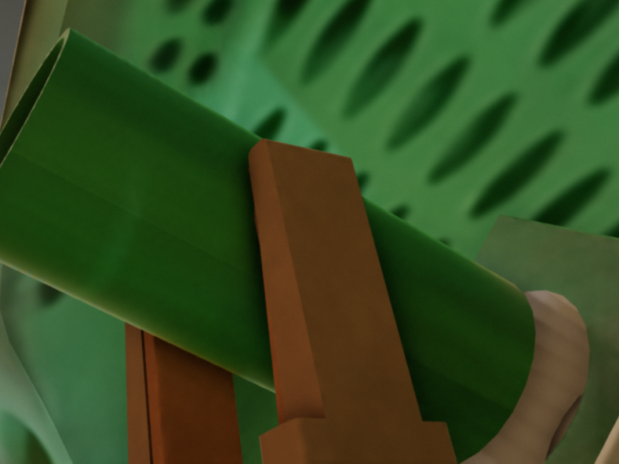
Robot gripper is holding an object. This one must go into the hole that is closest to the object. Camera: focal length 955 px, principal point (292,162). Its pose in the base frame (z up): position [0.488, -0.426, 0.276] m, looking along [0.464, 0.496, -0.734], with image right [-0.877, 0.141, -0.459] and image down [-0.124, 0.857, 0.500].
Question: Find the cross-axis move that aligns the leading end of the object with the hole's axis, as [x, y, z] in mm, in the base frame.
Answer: [-3.3, -1.9, 2.0]
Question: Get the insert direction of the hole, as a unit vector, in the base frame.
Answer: [-0.61, 0.72, -0.35]
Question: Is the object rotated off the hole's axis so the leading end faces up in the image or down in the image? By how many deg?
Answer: Up, 3 degrees
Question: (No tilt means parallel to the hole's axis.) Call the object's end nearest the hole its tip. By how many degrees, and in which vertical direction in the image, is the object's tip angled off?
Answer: 3° up
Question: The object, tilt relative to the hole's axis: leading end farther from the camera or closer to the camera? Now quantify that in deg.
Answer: 0 degrees
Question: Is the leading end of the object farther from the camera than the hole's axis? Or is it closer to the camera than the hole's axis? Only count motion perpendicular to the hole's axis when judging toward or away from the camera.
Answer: Farther
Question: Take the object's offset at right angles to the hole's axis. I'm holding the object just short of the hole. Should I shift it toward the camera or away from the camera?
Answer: I should shift it toward the camera.
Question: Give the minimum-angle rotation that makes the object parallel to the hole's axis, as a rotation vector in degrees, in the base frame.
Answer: [2, 1, -2]
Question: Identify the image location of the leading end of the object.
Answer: (463,369)
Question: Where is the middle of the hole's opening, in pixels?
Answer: (502,388)
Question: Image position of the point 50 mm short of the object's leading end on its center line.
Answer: (183,222)
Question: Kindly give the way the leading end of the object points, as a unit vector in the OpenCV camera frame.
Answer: [0.82, 0.47, 0.33]
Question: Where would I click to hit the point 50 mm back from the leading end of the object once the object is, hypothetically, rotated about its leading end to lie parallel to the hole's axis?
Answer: (193,205)
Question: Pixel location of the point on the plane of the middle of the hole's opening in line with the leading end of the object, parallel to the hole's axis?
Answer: (485,383)
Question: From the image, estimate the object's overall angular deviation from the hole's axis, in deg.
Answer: 3 degrees
